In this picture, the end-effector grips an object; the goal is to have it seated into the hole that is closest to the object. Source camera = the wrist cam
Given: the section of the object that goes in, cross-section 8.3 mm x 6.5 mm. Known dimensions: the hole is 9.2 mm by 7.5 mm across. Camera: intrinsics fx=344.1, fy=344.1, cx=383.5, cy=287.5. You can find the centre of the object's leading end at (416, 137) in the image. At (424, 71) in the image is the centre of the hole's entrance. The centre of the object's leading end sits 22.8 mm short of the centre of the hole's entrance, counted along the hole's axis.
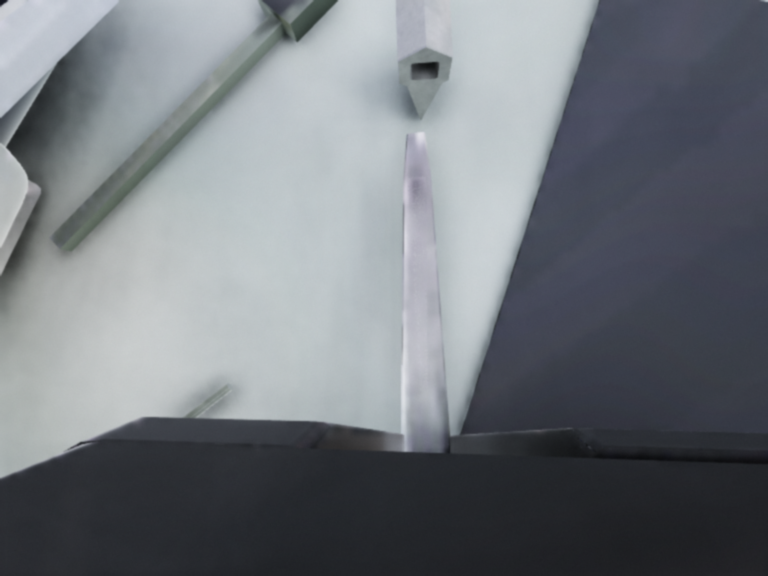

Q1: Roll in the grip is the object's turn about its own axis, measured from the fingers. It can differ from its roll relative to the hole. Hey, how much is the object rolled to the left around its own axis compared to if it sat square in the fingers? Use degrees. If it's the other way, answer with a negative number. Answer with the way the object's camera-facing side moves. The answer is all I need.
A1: +2

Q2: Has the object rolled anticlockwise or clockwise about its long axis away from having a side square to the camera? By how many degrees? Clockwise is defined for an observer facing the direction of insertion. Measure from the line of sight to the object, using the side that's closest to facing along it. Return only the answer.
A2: Anticlockwise, 1°

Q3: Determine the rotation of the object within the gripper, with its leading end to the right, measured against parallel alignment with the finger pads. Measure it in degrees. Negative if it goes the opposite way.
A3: -1

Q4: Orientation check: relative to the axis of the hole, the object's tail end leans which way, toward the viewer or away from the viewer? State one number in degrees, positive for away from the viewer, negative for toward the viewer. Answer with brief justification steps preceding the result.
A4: If it were straight, the object would be seen about 60° from end-on
It's seen about 55° from end-on
Its tail end leans 60 - 55 = 5° toward the viewer, so its leading end points away from the viewer
=> -5

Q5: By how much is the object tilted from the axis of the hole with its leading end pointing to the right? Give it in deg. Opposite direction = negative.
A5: 0
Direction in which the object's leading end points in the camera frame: [-0.01, -0.98, 0.21]
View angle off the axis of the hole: 51°
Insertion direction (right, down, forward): [-0.03, -0.99, 0.12]
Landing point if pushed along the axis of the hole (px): (413, 72)
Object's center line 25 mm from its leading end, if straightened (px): (419, 212)
